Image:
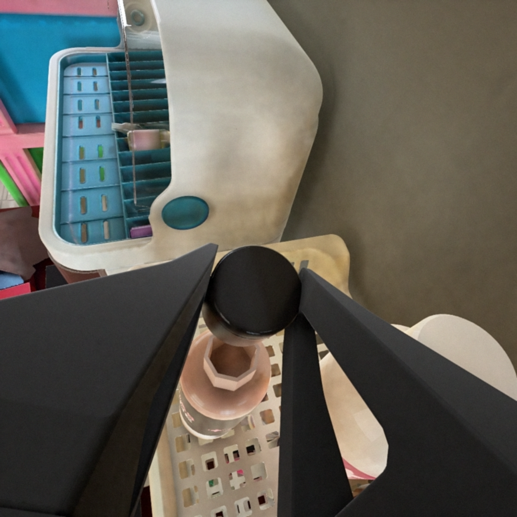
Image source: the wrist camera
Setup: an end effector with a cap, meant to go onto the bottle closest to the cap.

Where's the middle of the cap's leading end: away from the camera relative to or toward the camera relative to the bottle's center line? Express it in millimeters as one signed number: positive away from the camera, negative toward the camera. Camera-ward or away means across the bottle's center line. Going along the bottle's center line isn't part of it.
7.3

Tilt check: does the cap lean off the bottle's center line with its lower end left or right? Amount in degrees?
Left, 6.8°

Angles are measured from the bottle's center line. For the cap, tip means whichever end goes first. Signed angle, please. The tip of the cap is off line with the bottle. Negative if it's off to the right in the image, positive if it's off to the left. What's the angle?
6.8°

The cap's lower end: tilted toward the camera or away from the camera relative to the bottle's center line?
Away

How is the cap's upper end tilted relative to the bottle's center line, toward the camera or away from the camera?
Toward
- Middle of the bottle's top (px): (232, 352)
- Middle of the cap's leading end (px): (242, 305)
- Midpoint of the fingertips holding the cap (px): (254, 273)
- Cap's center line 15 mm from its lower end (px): (251, 292)
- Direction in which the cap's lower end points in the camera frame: [-0.23, 0.38, 0.90]
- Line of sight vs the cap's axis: 17.7°
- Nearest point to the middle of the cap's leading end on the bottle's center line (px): (239, 326)
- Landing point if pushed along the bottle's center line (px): (235, 334)
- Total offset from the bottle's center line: 7.3 mm
